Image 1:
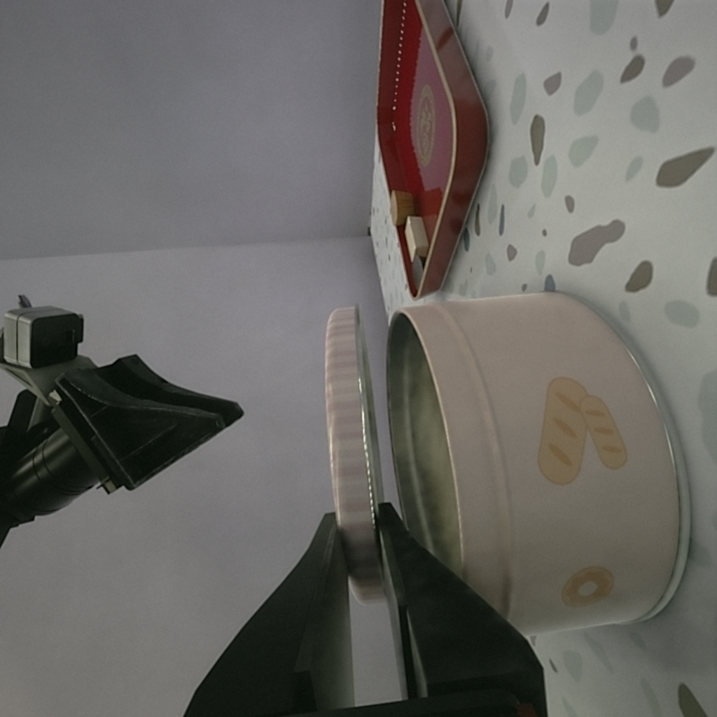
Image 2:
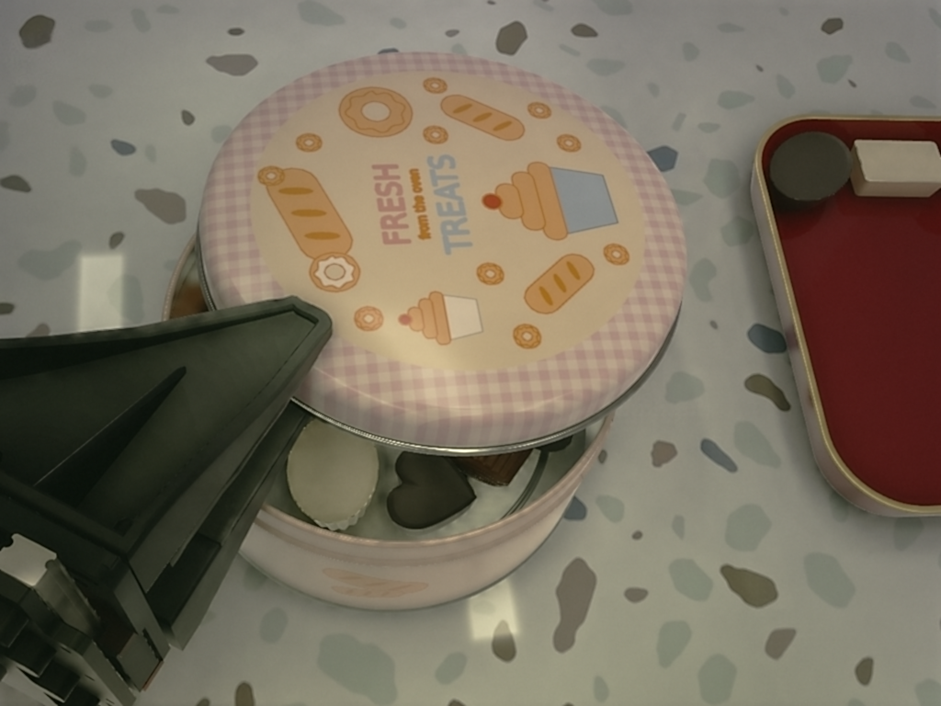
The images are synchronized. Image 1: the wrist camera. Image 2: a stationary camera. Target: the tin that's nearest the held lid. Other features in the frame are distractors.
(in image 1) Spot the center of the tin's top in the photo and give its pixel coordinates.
[411, 460]

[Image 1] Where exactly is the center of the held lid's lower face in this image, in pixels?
[376, 443]

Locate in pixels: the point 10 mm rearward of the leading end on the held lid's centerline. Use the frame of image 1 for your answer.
[356, 445]

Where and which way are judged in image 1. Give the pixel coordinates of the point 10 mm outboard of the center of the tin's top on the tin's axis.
[388, 463]

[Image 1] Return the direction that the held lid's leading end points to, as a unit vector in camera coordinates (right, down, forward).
[0.99, -0.11, -0.05]

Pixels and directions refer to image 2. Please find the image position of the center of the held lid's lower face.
[445, 242]

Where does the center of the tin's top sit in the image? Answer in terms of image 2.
[399, 321]

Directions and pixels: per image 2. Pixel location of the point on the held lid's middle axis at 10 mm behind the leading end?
[450, 219]

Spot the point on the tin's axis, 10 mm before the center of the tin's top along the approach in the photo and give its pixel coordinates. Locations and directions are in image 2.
[401, 303]

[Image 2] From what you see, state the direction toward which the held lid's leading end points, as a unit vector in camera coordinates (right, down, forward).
[-0.14, 0.56, 0.82]

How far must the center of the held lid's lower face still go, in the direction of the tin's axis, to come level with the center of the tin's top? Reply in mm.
12 mm

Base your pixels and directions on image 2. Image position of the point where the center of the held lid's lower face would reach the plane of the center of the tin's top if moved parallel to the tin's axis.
[442, 266]

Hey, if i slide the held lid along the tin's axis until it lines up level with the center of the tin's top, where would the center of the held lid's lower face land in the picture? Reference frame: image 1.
[401, 440]

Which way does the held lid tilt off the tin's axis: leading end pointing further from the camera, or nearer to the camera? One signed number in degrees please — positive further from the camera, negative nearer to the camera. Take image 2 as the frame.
-7

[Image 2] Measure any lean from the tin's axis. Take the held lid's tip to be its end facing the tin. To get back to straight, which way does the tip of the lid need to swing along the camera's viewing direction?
Away from the camera

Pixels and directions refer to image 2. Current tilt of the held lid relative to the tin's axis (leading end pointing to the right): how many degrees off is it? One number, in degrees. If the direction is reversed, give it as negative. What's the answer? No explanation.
-1

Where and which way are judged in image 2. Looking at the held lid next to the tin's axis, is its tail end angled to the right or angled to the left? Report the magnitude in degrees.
Right, 1°

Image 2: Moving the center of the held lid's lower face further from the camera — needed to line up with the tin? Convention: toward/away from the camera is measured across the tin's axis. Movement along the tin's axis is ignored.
No

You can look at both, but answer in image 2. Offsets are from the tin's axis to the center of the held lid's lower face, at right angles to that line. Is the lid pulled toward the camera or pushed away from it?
pushed

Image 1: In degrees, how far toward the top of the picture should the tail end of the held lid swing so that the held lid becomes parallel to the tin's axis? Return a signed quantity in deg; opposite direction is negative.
-1
